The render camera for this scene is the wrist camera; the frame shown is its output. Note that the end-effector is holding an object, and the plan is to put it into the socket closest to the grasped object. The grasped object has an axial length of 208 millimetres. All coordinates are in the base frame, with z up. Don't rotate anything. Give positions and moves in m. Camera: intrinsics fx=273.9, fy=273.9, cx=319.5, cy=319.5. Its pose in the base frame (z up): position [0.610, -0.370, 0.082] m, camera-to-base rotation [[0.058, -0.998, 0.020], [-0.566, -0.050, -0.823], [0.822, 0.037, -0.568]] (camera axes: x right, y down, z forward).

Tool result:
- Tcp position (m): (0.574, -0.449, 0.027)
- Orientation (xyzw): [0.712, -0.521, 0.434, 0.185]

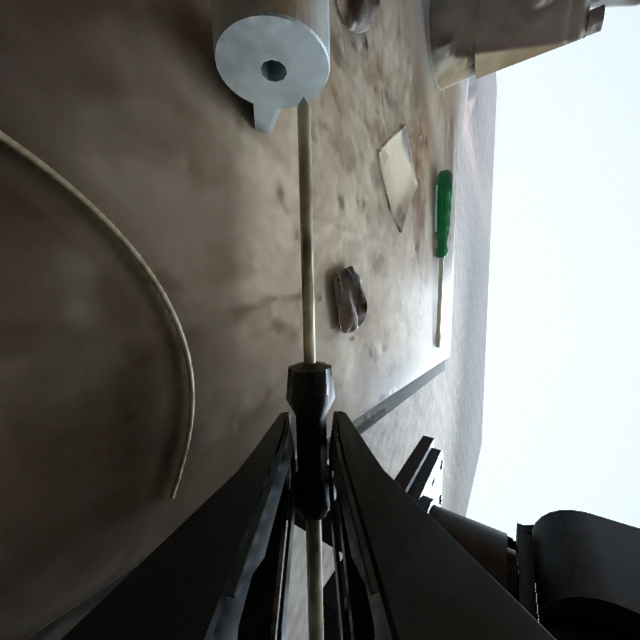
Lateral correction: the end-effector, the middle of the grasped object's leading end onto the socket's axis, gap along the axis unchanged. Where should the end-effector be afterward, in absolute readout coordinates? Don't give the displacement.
(0.573, -0.443, 0.022)

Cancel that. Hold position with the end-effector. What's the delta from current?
(0.000, 0.000, 0.000)
